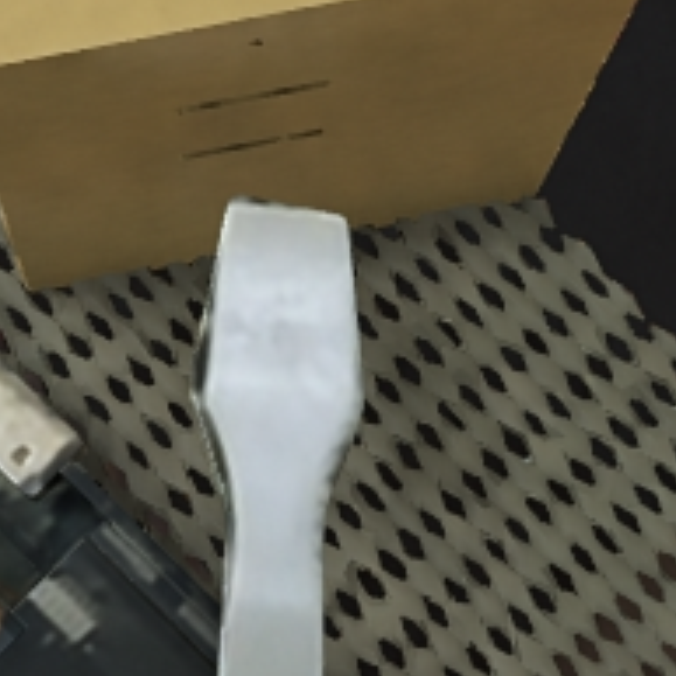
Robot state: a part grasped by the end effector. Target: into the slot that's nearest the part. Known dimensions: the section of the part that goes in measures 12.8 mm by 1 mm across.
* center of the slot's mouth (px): [254, 97]
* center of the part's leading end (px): [286, 198]
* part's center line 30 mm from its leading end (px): [276, 562]
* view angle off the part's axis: 72.3°
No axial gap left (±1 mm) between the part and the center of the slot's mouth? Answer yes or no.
no
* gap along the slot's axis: 10.6 mm
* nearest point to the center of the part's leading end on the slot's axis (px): [279, 212]
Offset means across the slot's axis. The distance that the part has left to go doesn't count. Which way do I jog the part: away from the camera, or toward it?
away
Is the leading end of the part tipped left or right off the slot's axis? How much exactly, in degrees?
right, 13.0°
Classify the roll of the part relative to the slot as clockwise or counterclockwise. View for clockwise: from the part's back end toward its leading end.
clockwise
